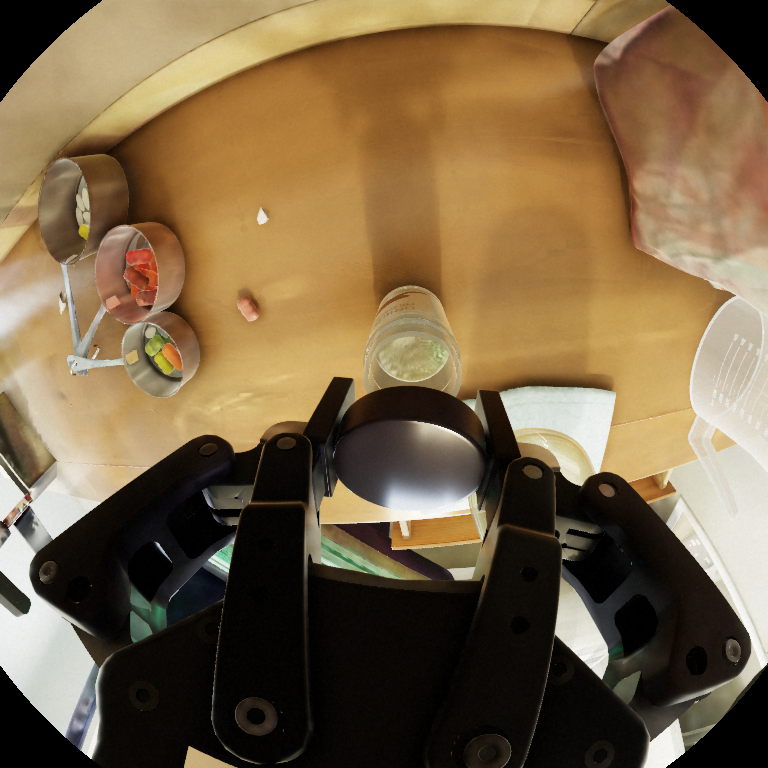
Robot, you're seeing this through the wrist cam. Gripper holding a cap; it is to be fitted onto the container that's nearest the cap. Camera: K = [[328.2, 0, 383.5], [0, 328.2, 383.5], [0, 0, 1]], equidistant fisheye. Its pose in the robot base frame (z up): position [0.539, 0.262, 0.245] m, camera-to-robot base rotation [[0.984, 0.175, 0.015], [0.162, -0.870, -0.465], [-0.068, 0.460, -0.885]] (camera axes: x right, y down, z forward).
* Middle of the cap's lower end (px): [411, 441]
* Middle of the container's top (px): [412, 378]
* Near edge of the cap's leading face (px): [409, 384]
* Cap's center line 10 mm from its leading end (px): [409, 468]
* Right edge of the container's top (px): [462, 377]
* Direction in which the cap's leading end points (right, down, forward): [0.13, -0.62, 0.77]
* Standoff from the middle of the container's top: 34.2 mm
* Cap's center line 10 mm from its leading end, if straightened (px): [411, 463]
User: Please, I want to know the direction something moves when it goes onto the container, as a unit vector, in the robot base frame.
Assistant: [0.00, 0.00, -1.00]
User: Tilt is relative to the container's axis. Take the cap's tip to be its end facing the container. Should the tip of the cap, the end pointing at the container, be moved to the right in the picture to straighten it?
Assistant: No
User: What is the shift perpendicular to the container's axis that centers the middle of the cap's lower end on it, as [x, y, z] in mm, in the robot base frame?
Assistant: [-0.3, 4.3, 0.0]
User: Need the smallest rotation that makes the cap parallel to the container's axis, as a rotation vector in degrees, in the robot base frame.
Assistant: [-12, 2, 0]
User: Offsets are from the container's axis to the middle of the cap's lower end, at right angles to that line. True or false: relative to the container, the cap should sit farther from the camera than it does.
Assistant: False
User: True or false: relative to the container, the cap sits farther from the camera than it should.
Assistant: True
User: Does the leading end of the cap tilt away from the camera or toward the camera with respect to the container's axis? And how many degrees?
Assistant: Toward, 11°
